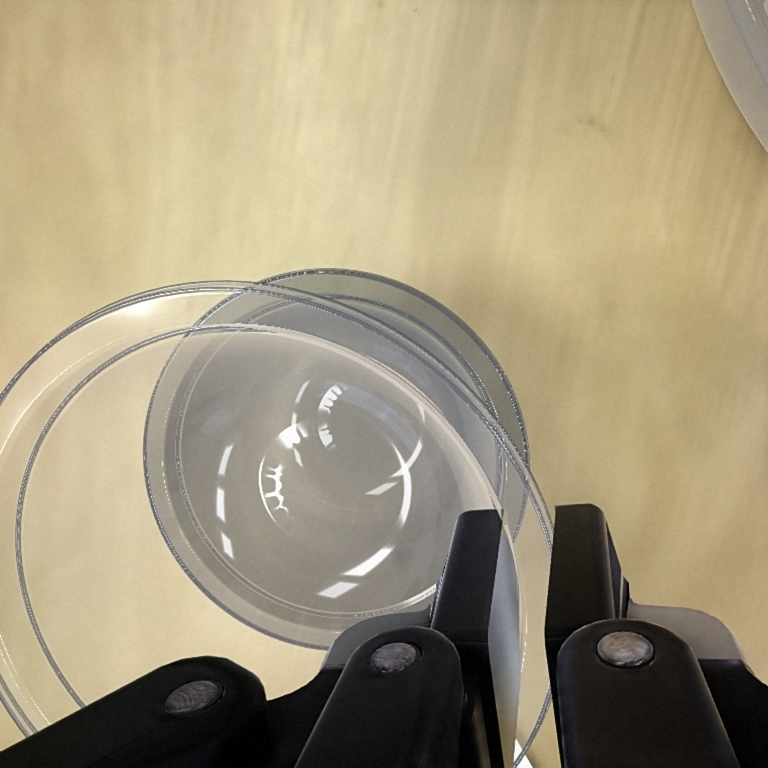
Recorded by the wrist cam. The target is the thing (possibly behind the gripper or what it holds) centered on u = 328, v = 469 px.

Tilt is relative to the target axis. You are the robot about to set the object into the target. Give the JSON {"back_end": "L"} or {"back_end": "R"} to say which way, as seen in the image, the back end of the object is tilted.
{"back_end": "L"}

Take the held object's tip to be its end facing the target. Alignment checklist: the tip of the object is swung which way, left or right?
right

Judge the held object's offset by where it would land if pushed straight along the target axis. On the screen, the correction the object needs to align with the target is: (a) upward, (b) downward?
(b) downward

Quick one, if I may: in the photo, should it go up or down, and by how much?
Down, 2.5 mm

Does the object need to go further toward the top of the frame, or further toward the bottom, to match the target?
Further toward the bottom

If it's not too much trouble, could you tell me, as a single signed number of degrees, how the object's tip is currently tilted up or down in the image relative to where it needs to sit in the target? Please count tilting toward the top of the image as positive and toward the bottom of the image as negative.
+3°

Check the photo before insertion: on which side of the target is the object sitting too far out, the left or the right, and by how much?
The right, 4.4 mm

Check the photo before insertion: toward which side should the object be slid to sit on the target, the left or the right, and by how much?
The left, 4.4 mm

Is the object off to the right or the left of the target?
It's off to the right.
